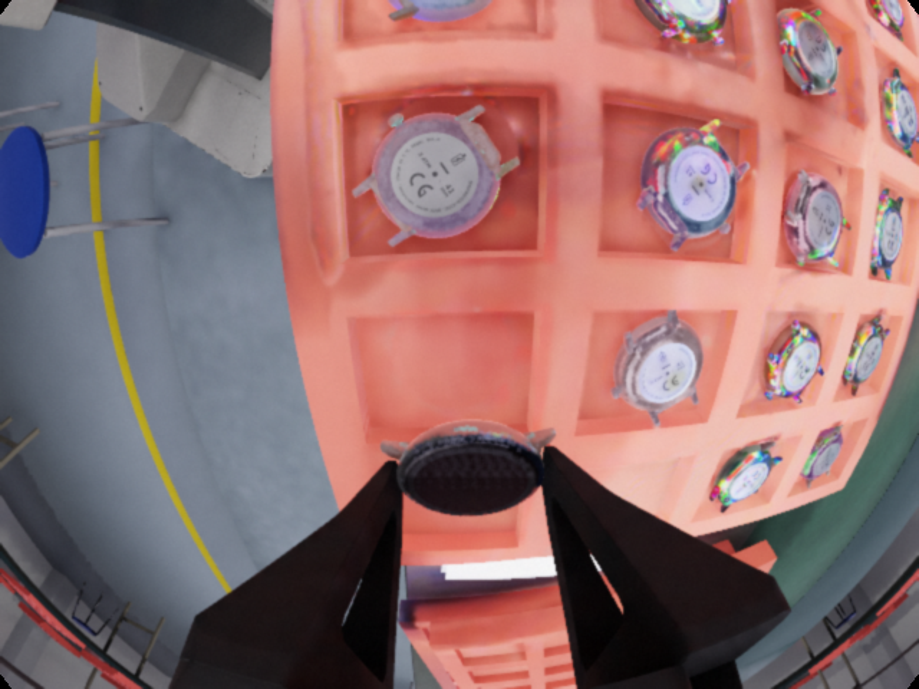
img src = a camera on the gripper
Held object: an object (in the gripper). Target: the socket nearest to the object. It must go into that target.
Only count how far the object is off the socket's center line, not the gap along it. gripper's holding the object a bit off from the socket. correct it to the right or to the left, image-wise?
to the left
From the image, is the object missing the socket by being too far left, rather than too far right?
No
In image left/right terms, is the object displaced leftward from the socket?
No
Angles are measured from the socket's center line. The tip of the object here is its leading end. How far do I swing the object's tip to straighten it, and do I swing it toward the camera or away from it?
14°, away from the camera
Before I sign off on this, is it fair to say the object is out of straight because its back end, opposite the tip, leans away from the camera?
Yes
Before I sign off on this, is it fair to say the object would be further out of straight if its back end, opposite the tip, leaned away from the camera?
Yes
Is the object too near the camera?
No
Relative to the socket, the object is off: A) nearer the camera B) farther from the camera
B
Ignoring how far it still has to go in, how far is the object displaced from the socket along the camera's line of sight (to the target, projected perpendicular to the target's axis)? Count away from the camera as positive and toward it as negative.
+6.6 mm
